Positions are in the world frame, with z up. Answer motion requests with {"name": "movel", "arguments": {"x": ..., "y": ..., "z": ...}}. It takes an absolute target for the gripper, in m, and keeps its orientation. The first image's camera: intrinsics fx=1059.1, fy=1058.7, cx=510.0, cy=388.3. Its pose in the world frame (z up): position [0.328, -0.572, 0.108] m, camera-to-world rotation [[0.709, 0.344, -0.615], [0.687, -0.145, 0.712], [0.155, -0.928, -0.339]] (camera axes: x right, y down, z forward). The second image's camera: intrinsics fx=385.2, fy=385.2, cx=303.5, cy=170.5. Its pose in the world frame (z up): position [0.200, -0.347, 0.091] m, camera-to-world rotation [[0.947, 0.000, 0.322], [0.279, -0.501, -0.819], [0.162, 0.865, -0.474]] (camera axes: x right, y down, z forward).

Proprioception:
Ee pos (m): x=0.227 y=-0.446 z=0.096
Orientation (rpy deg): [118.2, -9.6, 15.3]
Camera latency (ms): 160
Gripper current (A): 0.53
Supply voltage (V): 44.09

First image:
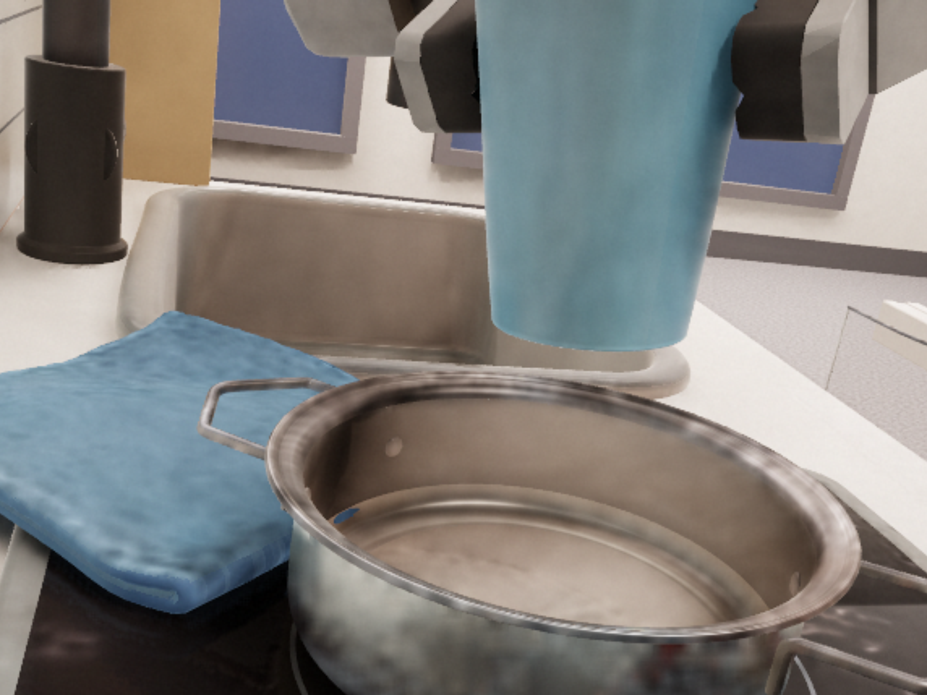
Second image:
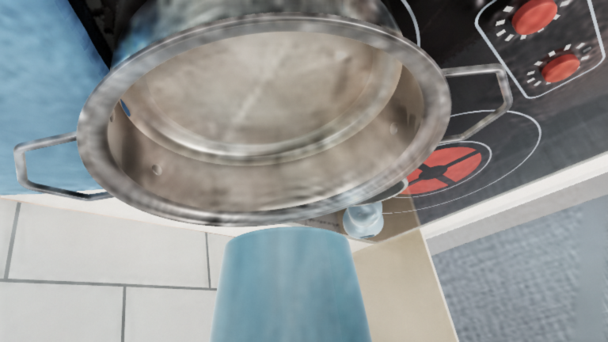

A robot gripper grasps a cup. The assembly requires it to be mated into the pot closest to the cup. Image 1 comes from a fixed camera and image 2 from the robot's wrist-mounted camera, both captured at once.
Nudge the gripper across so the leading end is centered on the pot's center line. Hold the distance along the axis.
{"name": "movel", "arguments": {"x": 0.226, "y": -0.446, "z": 0.096}}

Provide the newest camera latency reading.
160 ms

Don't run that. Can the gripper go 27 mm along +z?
{"name": "movel", "arguments": {"x": 0.227, "y": -0.446, "z": 0.123}}
